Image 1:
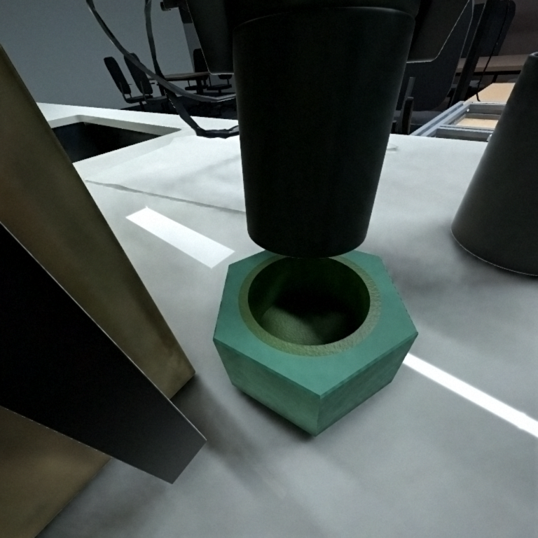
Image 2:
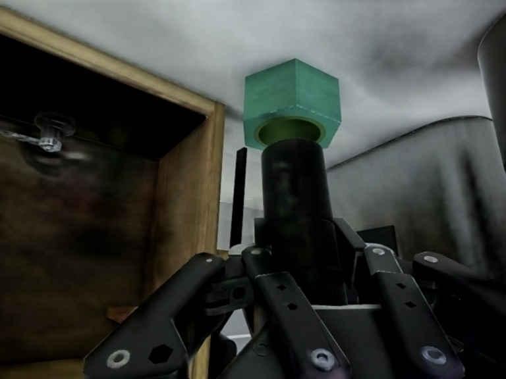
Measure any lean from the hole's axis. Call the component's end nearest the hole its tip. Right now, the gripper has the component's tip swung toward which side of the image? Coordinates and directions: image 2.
Left
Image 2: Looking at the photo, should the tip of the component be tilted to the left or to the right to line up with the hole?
To the right.
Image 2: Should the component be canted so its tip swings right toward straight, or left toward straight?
Right
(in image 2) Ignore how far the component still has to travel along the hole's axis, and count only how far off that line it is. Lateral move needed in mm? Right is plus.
-1.5 mm
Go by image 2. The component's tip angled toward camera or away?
away
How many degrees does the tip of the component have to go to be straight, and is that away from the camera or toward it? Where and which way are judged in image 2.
6°, toward the camera
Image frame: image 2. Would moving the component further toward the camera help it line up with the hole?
No
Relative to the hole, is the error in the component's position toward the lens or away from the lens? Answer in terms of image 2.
Toward the lens
